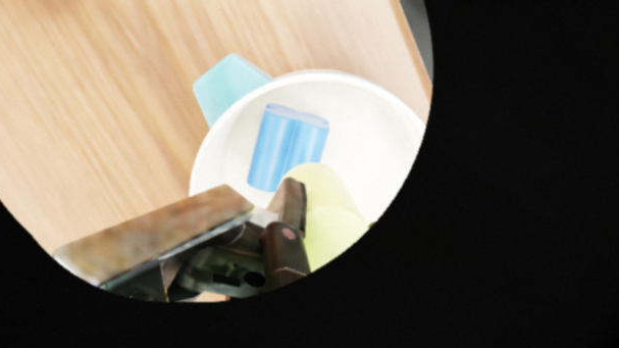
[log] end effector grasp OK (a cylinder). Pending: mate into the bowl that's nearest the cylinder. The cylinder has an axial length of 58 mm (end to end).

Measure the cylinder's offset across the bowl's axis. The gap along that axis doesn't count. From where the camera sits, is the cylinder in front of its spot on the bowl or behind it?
in front

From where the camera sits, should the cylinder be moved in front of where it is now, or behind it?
behind

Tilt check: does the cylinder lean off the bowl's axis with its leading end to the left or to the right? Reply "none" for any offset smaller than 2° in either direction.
Left

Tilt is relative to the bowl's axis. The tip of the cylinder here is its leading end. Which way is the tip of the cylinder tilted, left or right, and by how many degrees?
Left, 5 degrees

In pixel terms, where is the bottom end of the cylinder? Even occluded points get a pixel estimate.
x=311, y=196

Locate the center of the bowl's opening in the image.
x=319, y=207

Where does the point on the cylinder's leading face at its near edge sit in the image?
x=310, y=161

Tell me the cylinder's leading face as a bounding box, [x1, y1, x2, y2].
[276, 161, 346, 229]

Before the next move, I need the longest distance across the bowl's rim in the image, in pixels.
249 px

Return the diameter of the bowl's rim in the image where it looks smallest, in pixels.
235 px

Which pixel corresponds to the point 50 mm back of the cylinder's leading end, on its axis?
x=325, y=241

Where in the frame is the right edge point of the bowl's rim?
x=443, y=205

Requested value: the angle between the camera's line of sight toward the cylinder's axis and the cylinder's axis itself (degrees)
19°

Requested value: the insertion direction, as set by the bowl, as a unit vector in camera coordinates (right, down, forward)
[-0.02, -0.35, 0.94]

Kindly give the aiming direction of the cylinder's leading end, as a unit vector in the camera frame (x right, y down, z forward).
[-0.11, -0.34, 0.93]

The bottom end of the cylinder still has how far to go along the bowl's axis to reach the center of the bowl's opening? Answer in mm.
29.4 mm

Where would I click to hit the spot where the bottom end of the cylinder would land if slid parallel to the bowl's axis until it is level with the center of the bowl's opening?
x=311, y=177

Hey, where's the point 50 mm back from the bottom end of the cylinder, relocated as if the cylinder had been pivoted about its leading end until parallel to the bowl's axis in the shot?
x=311, y=241
